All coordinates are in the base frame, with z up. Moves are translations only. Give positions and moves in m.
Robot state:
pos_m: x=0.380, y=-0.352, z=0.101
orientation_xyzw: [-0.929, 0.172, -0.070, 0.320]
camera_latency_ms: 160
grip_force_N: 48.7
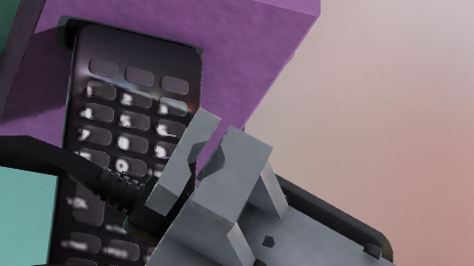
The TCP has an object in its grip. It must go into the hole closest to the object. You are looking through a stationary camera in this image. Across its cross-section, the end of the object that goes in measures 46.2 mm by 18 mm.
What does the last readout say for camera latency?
160 ms
